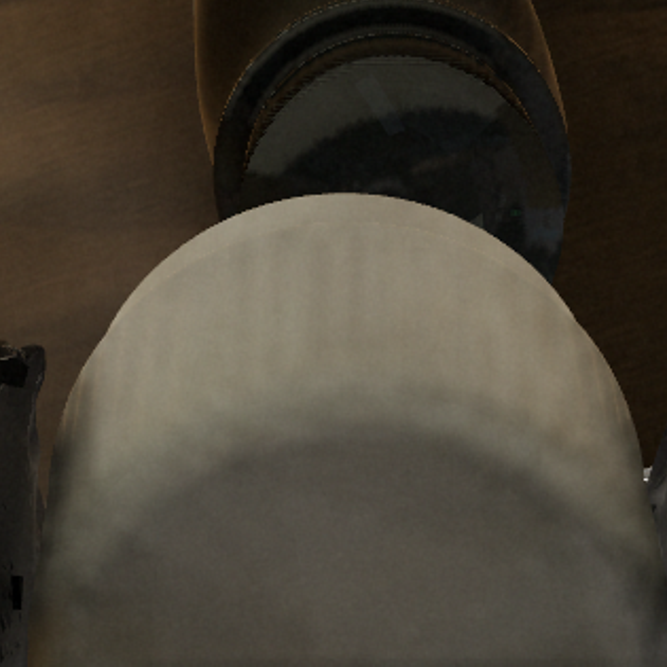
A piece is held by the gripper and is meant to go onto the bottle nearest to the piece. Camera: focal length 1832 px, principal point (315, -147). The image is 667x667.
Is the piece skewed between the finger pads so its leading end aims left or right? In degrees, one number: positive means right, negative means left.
-1
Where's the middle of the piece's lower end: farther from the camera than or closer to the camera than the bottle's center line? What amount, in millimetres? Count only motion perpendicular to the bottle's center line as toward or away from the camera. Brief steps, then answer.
Leading end at (344, 433), bottle at (399, 226)
Gap along the axis ≈ 33.4 mm
Pushed straight on, it lands at (337, 253)
Its miss has a component of 21.5 px farther from the camera
Scale that way ≈ 13.31 px/mm
Offset = 21.5 / 13.31 = 1.6 mm
Answer: 1.6 mm farther
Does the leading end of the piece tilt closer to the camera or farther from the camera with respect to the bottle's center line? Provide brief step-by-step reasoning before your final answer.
If it were straight, the piece would be seen about 22° from end-on
It's seen about 30° from end-on
Its rear end leans 30 - 22 = 8° farther from the camera, so its leading end points closer to the camera
Answer: Closer
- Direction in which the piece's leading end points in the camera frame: [0.00, -0.22, 0.98]
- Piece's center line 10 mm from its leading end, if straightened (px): (346, 513)
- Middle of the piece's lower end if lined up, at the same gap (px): (426, 397)
